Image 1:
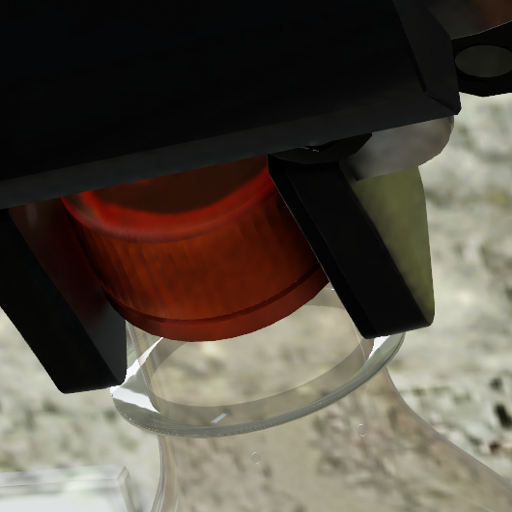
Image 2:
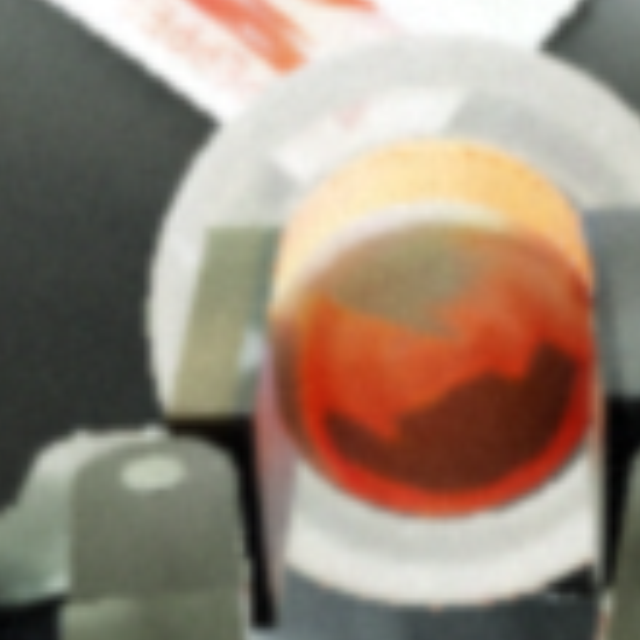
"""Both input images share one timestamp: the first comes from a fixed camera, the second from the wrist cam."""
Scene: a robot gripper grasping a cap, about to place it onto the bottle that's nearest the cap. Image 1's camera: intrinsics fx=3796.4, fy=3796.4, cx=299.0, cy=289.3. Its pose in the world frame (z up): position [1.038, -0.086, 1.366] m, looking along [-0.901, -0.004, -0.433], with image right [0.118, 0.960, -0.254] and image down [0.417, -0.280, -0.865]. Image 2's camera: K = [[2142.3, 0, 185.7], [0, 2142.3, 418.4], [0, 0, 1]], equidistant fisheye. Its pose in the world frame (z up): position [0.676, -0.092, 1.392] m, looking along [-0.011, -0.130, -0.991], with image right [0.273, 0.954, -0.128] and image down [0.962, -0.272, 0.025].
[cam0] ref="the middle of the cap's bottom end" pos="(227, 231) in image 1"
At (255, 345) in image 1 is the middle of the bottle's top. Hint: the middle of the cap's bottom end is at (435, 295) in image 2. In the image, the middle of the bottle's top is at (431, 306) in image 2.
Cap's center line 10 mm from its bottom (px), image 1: (200, 172)
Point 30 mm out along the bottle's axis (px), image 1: (180, 98)
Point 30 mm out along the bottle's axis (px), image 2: (426, 296)
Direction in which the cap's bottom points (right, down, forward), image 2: [0.10, -0.41, 0.91]
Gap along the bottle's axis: 13.6 mm
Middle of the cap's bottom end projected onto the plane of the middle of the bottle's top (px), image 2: (436, 299)
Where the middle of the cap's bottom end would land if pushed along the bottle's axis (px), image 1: (260, 341)

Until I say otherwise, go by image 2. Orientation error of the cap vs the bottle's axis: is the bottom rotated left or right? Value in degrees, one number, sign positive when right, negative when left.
-1

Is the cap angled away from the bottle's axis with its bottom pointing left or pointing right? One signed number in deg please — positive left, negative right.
1

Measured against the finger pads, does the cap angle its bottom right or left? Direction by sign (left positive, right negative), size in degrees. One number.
1

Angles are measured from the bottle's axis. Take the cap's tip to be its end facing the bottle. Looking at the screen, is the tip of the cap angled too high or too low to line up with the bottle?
Too high

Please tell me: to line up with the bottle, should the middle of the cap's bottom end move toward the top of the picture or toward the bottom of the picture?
Down

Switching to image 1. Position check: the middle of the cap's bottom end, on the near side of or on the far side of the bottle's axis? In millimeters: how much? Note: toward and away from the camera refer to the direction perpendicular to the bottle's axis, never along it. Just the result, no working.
Far side, 0.4 mm

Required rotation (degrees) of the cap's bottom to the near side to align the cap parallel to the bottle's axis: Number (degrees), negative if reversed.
22

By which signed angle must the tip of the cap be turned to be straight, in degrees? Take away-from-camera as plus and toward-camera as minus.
-22°
